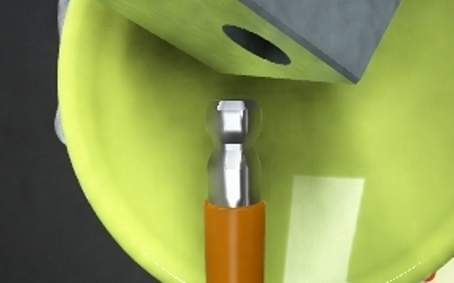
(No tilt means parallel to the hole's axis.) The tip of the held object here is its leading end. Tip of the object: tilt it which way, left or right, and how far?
26° to the right

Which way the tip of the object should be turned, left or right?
It should be turned to the right.

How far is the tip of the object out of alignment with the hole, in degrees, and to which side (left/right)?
26 degrees, left

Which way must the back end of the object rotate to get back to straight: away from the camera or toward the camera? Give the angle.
Toward the camera, 7°
